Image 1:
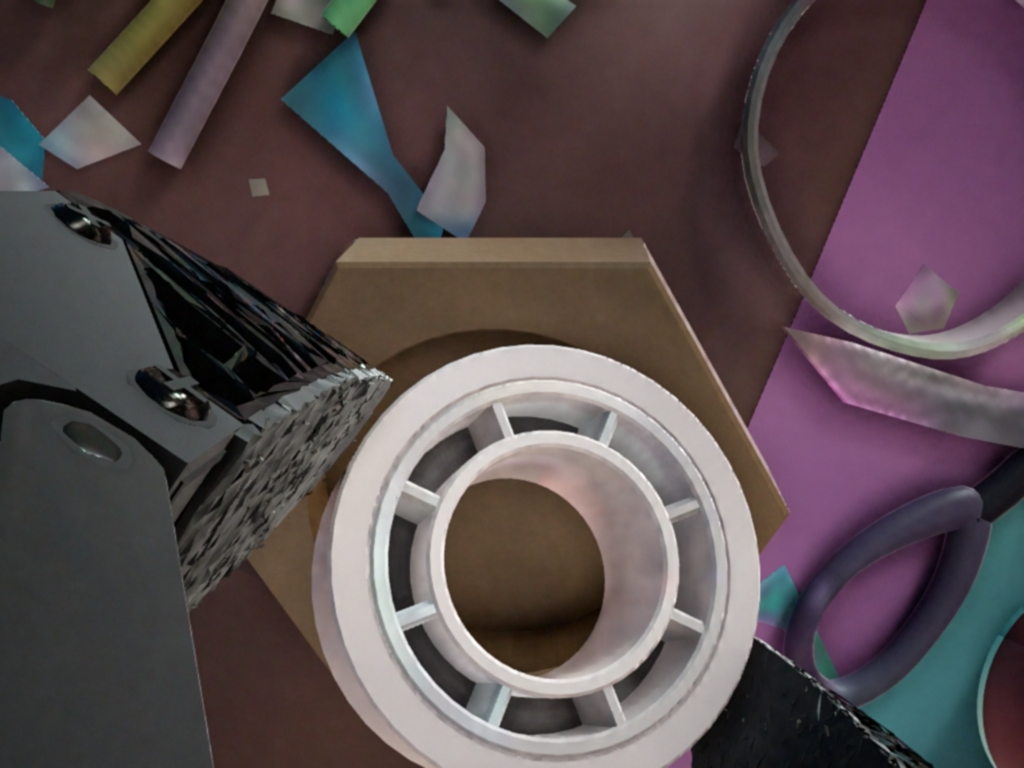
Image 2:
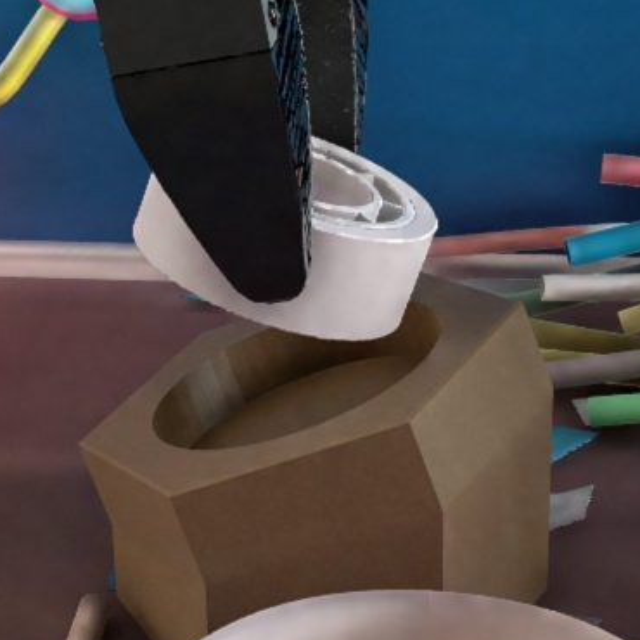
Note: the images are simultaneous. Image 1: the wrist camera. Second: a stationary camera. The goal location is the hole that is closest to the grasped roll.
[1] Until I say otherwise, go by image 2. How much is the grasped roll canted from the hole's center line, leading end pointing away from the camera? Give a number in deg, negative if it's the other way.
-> 7
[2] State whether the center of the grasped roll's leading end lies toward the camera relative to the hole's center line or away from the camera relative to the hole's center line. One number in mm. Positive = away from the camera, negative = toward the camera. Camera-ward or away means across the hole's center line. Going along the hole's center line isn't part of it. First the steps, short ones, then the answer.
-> Image 2: leading end at (266, 273), hole at (295, 372)
Image 1: leading end at (510, 577), hole at (495, 511)
Let g be the gap along the axis, d the offset away from image 2's camera, and s the offset to the right in image 2
s ≈ 1.7 mm
In image 2 it looks 18.7 mm out along the axis: 0.94 g + 0.35 d = 18.7
In image 1 it looks 3.0 mm across the axis (right is positive): -0.98 d + 0.21 s = 3.0
Solving: g = 20.9 mm, d = -2.7 mm
Final answer: -2.7
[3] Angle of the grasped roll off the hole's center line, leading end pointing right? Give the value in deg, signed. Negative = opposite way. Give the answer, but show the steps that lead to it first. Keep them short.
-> Leading end at (266, 273)
10 mm back along its center line: (284, 225)
If it were straight, that would be at (248, 225)
The difference has a component of 34.1 px right
At about 5.48 px/mm, that's 34.1 / 5.48 = 6.2 mm
Its back end leans asin(6.2 / 10) = 38° that way, so its leading end points left
Final answer: -38
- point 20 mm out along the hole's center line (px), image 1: (486, 577)
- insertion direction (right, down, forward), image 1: [0.04, -0.32, 0.95]
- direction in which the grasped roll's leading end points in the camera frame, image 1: [-0.27, 0.27, 0.93]
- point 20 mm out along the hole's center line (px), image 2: (258, 277)
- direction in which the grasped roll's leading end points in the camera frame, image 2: [-0.32, 0.89, 0.34]
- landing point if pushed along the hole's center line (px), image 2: (305, 373)
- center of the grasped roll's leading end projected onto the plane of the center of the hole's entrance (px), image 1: (516, 508)
